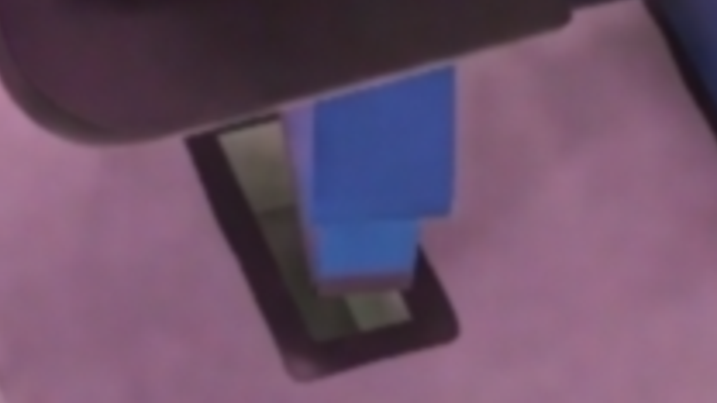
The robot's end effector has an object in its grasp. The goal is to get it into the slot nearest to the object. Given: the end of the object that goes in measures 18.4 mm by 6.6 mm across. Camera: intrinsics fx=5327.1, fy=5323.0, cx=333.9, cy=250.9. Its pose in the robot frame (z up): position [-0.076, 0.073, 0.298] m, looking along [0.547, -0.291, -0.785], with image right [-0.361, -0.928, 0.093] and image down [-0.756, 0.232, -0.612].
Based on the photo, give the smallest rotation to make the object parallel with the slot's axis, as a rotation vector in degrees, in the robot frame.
[0, 0, 0]

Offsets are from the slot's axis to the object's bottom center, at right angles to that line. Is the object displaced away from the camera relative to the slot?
Yes

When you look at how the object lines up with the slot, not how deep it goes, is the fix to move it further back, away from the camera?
No

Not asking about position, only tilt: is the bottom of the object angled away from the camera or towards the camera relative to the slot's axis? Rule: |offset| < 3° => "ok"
ok

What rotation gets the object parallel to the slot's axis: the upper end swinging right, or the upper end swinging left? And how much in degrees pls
0°

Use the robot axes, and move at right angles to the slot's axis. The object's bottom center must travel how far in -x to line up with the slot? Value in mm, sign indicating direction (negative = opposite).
1.3

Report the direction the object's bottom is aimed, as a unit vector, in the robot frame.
[0.00, -0.01, -1.00]

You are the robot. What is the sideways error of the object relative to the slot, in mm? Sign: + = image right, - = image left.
+1.5 mm

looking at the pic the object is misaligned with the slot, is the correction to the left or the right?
to the left

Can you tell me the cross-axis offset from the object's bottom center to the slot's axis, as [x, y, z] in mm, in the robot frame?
[-1.3, 2.3, 0.0]

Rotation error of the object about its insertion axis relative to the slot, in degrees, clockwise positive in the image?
+12

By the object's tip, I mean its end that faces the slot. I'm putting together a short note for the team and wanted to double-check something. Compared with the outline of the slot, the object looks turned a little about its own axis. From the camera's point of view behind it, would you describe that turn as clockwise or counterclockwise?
Clockwise

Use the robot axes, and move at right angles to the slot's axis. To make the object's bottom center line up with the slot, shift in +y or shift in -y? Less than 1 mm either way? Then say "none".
+y

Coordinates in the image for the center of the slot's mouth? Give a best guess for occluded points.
x=313, y=221

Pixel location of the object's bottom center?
x=340, y=186

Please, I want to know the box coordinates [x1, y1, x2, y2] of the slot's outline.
[211, 102, 418, 345]

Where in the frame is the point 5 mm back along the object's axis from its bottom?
x=347, y=139

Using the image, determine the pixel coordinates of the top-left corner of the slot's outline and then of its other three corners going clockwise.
x=211, y=127, x=313, y=102, x=418, y=318, x=313, y=345

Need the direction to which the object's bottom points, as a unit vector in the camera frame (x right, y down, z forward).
[-0.09, 0.61, 0.79]

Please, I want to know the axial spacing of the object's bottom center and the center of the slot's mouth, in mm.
1.5 mm

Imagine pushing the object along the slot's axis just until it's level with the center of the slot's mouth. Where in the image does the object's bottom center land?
x=338, y=199

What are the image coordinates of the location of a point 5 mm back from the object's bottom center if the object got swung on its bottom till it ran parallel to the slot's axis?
x=347, y=139
